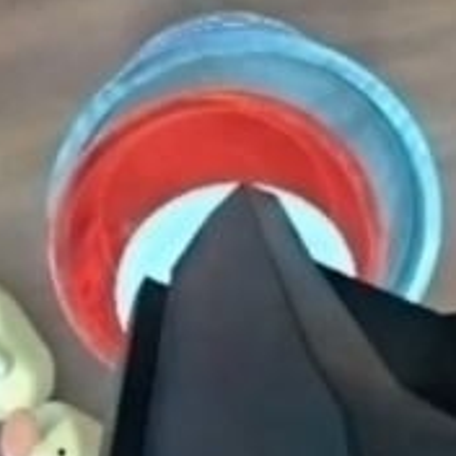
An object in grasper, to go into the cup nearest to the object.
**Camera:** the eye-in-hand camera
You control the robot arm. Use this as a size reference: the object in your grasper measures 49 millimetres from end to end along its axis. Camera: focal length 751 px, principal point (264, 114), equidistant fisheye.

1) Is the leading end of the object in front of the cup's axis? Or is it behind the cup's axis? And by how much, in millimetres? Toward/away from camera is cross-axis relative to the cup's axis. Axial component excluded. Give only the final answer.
in front, 1 mm

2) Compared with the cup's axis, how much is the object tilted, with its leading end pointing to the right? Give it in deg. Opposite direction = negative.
0
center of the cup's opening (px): (218, 261)
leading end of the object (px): (236, 291)
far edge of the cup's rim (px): (232, 393)
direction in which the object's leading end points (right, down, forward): [-0.08, -0.27, 0.96]
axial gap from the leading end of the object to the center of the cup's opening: 12 mm
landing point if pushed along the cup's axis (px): (232, 256)
